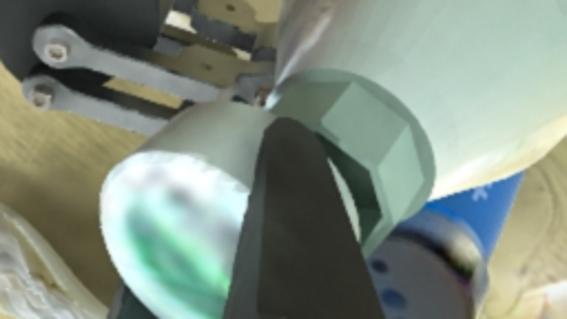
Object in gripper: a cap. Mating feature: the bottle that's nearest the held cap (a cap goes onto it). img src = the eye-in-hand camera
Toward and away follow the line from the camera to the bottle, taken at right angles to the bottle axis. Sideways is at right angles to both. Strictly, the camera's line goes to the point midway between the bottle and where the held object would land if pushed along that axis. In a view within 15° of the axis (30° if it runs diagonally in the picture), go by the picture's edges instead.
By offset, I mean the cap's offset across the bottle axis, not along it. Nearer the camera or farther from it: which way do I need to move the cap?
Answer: Farther from it.
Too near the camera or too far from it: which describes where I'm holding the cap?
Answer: Too near the camera.
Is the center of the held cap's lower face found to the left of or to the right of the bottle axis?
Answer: left
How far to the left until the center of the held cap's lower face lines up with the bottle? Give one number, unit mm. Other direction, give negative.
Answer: -5.4
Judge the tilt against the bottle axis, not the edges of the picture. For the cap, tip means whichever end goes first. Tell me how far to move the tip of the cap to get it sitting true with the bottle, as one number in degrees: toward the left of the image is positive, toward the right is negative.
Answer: 3.0°
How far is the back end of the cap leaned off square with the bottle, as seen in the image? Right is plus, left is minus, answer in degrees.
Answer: -3.0°
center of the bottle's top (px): (310,194)
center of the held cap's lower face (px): (256,198)
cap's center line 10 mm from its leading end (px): (216,242)
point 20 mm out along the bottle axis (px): (242,285)
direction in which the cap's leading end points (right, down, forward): [0.48, -0.48, 0.73]
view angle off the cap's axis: 47.2°
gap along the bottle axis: 9.5 mm
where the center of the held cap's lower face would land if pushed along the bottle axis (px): (289,159)
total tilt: 3.0°
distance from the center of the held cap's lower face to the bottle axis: 6.1 mm
